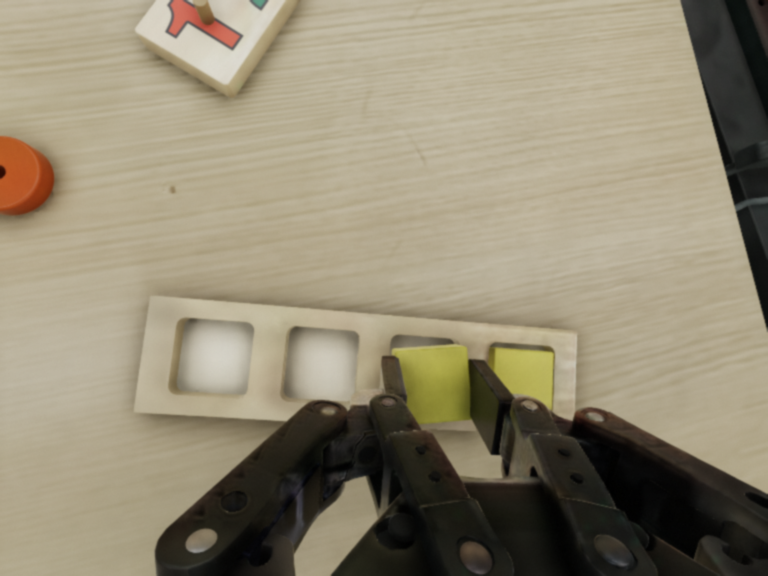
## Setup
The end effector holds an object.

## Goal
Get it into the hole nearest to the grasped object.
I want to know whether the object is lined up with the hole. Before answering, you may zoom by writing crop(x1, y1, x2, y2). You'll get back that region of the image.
crop(360, 300, 490, 430)
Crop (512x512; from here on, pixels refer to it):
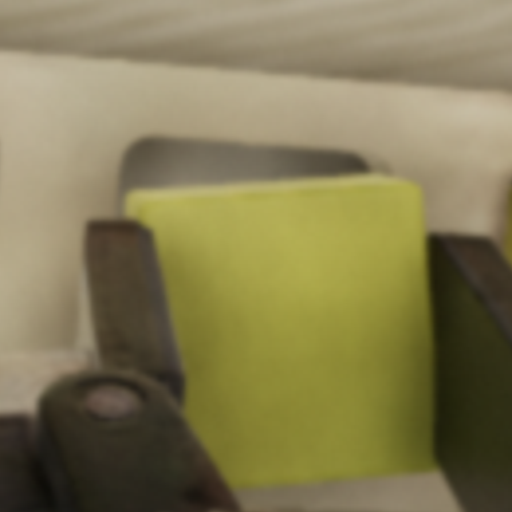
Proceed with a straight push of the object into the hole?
No. Turn the object 8° clockwise, as seen from its back end. Then slide it straight in.
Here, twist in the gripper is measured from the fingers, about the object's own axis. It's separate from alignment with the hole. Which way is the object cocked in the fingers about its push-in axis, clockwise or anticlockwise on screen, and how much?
anticlockwise, 6°
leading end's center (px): (262, 313)
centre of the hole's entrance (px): (250, 287)
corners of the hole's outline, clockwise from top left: (122, 132), (395, 154), (378, 442), (98, 424)
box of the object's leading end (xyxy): [122, 172, 401, 459]
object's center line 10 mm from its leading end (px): (280, 327)
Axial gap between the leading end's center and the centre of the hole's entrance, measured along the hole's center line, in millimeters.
Can't tell exactly from nearly end-on: roughly 12 to 32 mm. A side view would settle it.
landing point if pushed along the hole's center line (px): (236, 296)
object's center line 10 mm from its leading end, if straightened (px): (281, 327)
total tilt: 1°
